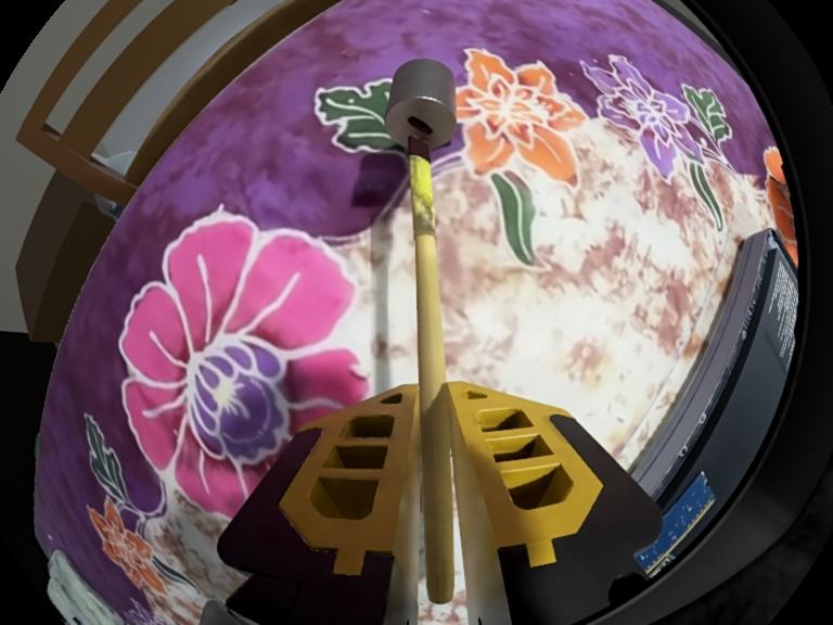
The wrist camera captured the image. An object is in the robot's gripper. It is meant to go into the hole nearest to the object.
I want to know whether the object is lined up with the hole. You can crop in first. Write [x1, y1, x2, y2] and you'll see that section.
[350, 100, 500, 250]
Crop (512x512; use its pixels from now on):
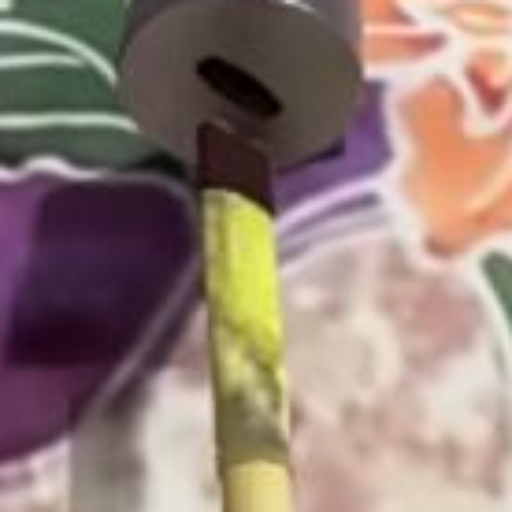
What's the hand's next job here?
Tilt the object's back end 6 degrees left and 8 degrees towards the camera, pivoting on its leading end. Shift the object 6 mm towards the camera. Then slide it straight in.
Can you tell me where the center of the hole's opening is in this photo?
[239, 88]
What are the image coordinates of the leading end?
[232, 137]
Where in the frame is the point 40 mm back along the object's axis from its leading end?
[253, 464]
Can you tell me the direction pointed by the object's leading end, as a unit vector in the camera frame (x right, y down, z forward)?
[-0.05, -0.99, 0.16]
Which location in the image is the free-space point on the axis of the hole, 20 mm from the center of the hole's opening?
[228, 218]
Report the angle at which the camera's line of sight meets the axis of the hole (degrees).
40 degrees
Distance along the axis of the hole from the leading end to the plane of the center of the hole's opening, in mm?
2 mm
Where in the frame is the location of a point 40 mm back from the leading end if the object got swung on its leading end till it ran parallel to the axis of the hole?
[207, 437]
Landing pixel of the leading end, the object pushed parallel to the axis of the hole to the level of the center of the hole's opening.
[233, 127]
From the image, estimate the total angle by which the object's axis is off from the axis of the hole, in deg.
10 degrees
